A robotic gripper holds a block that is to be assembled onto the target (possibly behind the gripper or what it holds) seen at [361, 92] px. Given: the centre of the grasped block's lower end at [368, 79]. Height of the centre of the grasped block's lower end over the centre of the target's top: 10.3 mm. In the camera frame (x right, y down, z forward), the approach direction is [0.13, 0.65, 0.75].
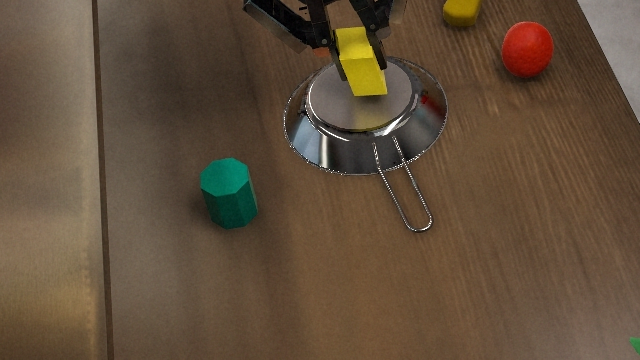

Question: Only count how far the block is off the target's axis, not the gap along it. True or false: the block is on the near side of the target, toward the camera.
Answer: False
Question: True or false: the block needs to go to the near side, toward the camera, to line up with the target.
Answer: True
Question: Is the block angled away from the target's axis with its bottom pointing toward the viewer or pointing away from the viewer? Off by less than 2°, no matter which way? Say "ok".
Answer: toward
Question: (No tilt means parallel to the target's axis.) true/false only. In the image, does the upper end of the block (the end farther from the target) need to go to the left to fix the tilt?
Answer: false
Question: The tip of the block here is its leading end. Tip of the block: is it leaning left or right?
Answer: Right.
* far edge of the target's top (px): [356, 54]
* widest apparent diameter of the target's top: 113 px
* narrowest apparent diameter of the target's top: 78 px
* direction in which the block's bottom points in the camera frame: [0.31, 0.66, 0.68]
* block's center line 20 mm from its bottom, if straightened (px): [366, 61]
